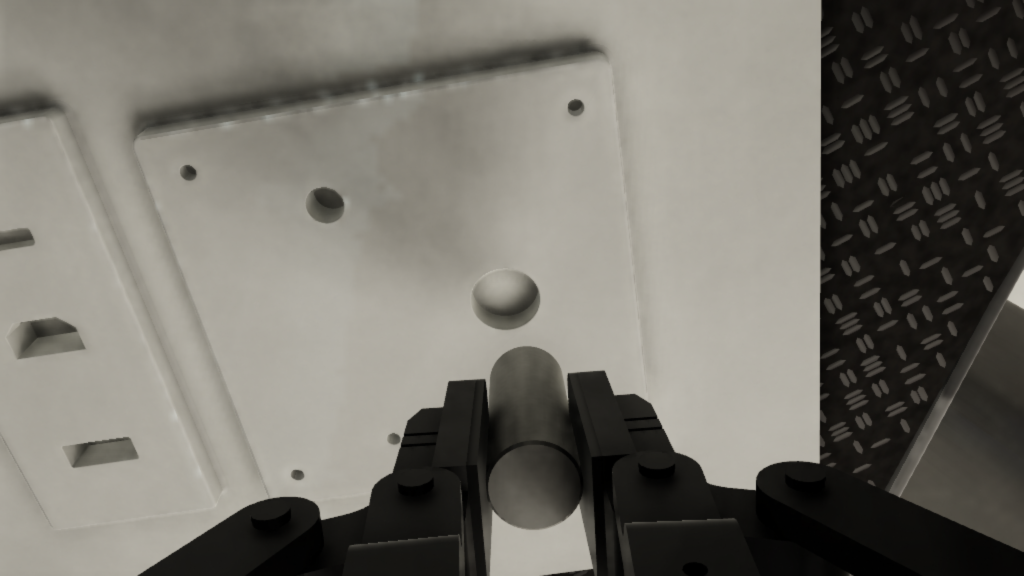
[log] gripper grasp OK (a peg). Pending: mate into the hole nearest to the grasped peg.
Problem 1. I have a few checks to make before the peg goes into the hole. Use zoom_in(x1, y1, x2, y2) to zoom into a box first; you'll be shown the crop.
zoom_in(310, 146, 740, 576)
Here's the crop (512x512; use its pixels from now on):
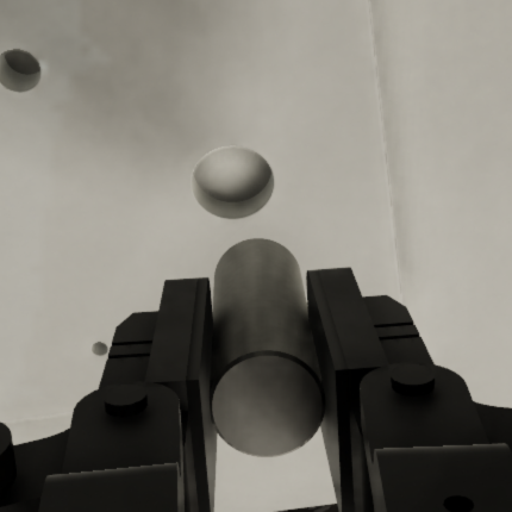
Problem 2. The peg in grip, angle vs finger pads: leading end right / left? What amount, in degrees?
0°
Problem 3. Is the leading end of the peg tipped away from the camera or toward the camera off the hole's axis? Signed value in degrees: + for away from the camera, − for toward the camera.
13
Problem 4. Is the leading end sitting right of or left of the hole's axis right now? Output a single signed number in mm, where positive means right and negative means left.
4
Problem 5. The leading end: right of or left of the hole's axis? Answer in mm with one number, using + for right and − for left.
4
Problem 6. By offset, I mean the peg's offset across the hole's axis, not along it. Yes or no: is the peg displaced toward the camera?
No
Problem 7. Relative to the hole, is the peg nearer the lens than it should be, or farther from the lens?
Farther
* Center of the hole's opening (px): [232, 183]
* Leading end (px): [257, 278]
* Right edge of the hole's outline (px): [273, 182]
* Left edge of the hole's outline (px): [191, 184]
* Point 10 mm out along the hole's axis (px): [232, 206]
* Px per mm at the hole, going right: 4.8
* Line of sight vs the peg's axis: 21°
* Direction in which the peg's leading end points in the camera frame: [-0.01, -0.25, 0.97]
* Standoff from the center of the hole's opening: 31 mm
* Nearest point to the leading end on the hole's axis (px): [233, 262]
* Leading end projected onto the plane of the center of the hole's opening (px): [254, 198]
